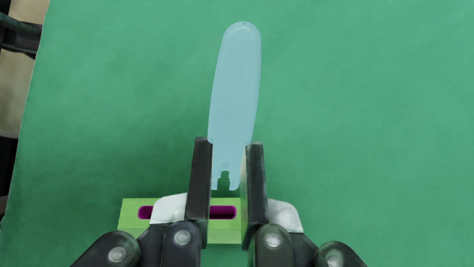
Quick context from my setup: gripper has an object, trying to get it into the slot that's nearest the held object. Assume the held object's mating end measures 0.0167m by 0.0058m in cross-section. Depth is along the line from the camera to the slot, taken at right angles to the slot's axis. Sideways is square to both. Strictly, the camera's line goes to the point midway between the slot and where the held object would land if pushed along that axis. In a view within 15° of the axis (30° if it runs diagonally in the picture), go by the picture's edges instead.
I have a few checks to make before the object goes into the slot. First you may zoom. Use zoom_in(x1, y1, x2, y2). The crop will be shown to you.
zoom_in(170, 130, 300, 260)
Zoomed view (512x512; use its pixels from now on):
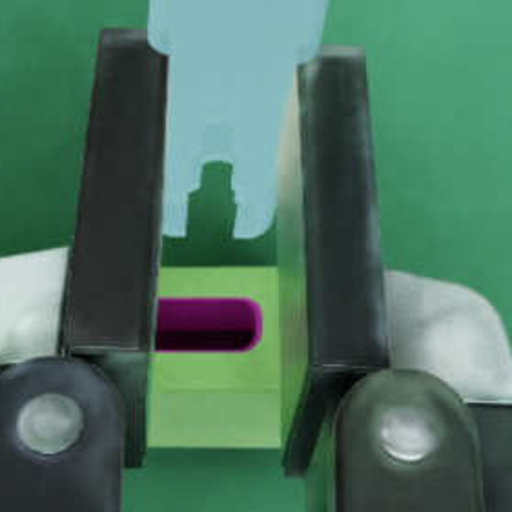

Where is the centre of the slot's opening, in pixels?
[192, 324]

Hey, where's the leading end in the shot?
[210, 216]

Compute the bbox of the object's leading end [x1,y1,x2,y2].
[149, 194, 270, 238]

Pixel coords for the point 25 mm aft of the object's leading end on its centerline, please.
[219, 144]

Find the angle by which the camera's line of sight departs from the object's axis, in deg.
20

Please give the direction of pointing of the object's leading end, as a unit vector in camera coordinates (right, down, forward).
[-0.08, 0.47, 0.88]

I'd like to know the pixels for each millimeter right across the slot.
7.1

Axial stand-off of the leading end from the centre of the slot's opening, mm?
19.5 mm

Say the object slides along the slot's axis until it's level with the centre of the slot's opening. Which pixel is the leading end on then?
[228, 265]

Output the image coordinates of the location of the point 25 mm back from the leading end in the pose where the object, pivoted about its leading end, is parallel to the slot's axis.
[180, 139]

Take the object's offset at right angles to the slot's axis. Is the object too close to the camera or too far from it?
Too far

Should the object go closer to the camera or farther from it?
Closer

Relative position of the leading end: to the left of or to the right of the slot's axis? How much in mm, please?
8.1 mm right

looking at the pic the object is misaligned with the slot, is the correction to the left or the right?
to the left

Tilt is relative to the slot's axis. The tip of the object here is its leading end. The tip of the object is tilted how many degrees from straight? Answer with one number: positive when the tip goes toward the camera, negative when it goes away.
-6°

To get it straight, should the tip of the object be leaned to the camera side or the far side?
Lean it 6° to the camera side.

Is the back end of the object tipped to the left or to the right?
right
